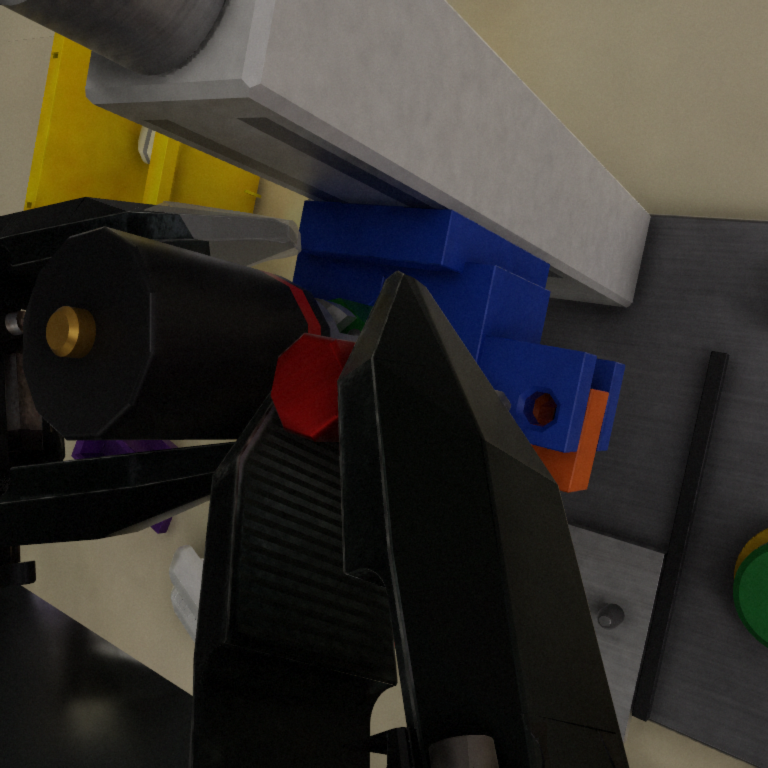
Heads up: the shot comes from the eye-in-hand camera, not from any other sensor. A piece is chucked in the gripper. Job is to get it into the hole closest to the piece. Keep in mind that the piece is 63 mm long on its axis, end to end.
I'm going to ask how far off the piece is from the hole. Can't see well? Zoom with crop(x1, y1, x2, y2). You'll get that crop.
crop(460, 320, 600, 460)
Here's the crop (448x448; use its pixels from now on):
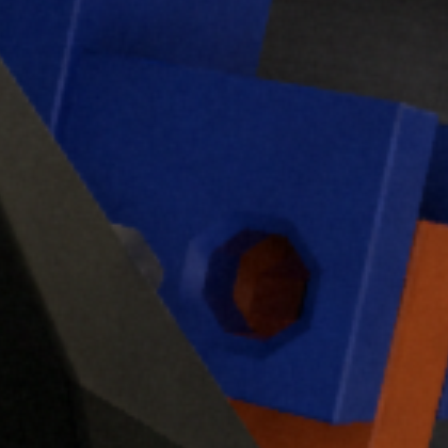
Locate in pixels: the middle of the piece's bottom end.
[147, 274]
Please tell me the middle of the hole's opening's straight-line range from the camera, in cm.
16.2 cm
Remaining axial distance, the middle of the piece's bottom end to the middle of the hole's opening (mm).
7.4 mm
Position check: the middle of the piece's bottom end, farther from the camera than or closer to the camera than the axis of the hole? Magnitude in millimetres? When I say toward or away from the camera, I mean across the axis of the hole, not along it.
Farther, 4.3 mm
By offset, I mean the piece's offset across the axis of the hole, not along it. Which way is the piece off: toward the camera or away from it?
Away from the camera, 4.3 mm.
